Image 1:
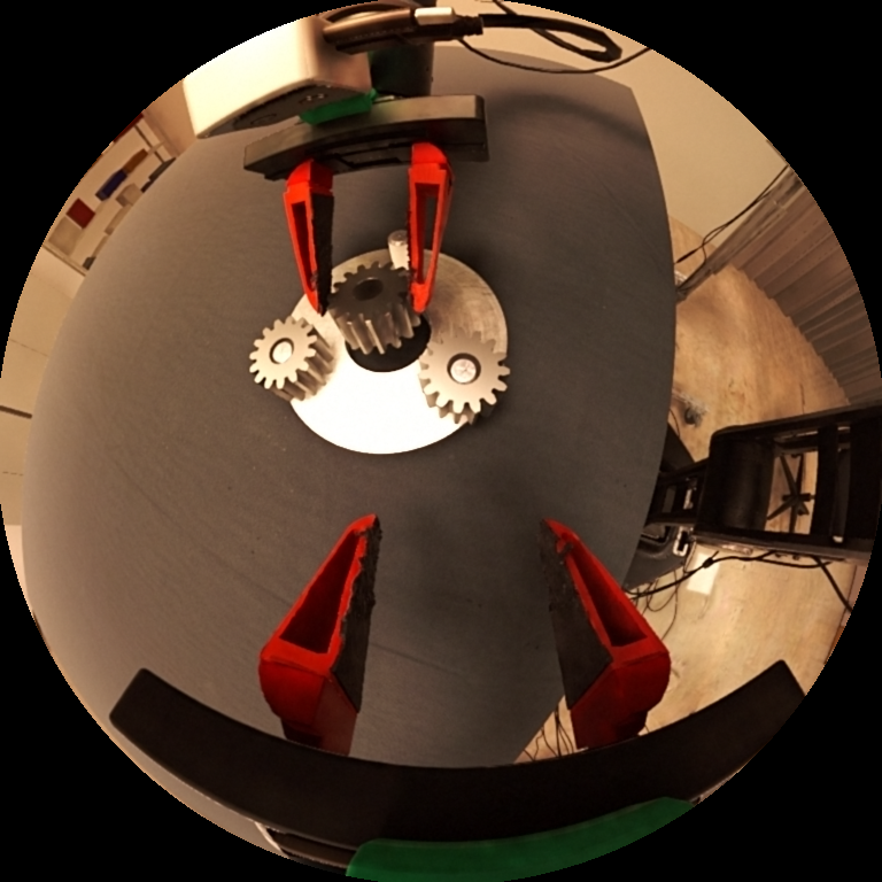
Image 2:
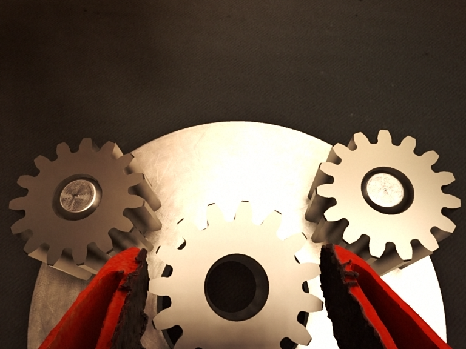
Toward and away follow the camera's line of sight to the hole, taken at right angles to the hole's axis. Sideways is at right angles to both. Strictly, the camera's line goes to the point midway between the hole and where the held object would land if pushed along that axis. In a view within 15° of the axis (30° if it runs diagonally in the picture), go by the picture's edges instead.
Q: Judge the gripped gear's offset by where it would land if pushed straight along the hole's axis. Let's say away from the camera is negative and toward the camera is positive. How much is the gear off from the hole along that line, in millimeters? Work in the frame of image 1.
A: +0.9 mm

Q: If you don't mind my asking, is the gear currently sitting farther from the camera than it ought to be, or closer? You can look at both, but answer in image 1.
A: closer

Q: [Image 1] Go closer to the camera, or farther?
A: Farther.

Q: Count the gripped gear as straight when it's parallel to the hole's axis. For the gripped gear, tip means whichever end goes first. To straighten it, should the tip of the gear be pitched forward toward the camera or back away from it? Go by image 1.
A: The tip should be pitched back away from the camera.

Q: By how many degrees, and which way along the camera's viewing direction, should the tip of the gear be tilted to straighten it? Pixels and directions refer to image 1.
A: 10° away from the camera

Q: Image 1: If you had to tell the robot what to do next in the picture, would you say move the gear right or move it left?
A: I'd say move it right.
